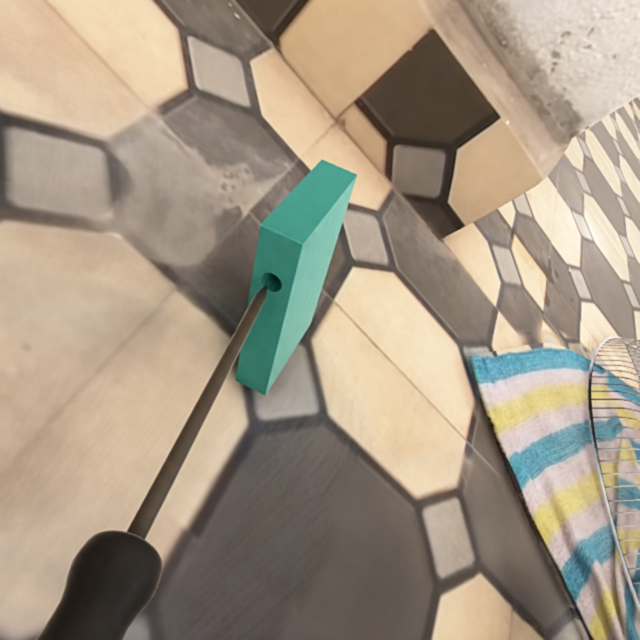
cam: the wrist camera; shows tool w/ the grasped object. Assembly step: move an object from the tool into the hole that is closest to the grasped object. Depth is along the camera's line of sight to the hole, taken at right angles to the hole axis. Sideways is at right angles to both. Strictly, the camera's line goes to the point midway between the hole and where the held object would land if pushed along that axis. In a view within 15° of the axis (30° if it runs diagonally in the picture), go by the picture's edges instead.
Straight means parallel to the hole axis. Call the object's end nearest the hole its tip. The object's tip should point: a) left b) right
b
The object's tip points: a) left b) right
a
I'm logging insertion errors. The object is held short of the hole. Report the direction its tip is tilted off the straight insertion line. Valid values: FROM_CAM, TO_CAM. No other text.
FROM_CAM
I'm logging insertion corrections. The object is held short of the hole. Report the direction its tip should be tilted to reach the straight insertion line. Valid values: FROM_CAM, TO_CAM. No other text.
TO_CAM
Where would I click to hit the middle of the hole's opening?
(271,282)
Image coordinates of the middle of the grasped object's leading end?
(266,286)
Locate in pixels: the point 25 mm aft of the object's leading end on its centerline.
(246,324)
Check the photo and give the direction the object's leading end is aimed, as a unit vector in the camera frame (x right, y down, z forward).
[0.18, -0.58, 0.80]
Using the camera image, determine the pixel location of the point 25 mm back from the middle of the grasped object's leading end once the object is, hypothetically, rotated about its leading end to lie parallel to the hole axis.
(233,327)
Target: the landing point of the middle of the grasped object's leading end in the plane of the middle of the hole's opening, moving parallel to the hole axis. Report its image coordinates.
(270,281)
